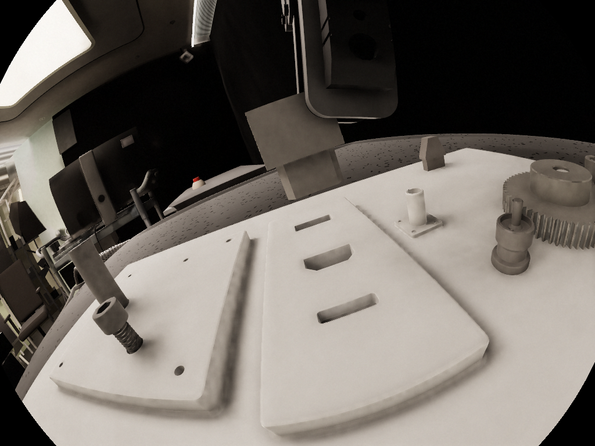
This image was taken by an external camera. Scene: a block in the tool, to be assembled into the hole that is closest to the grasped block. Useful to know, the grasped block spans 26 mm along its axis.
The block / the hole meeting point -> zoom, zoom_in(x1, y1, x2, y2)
zoom_in(150, 50, 430, 330)
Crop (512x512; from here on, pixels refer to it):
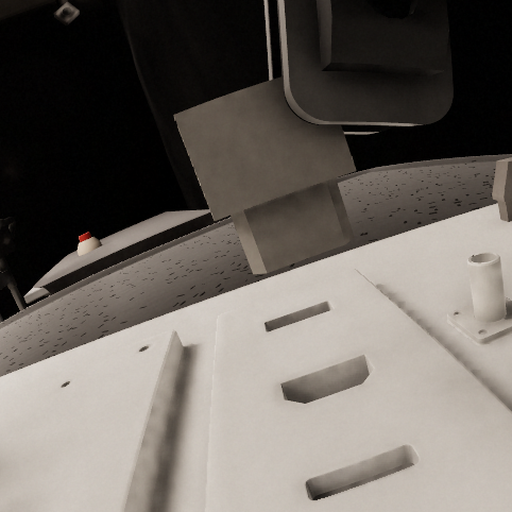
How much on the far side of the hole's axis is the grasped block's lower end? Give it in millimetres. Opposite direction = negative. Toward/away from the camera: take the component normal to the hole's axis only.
-7.0
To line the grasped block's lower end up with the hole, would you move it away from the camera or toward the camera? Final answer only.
away
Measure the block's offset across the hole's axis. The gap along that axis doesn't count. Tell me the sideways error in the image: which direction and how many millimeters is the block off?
Right, 2.3 mm
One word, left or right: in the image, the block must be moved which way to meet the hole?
left
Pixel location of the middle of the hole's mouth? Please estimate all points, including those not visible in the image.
(327, 380)
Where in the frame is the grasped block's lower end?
(302, 253)
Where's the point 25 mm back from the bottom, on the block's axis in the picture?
(247, 100)
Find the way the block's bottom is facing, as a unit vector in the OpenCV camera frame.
[0.34, 0.87, 0.36]
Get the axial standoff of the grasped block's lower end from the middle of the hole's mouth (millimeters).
27.8 mm
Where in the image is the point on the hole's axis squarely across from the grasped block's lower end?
(285, 247)
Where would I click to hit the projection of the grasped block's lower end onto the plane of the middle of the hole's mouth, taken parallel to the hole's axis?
(345, 396)
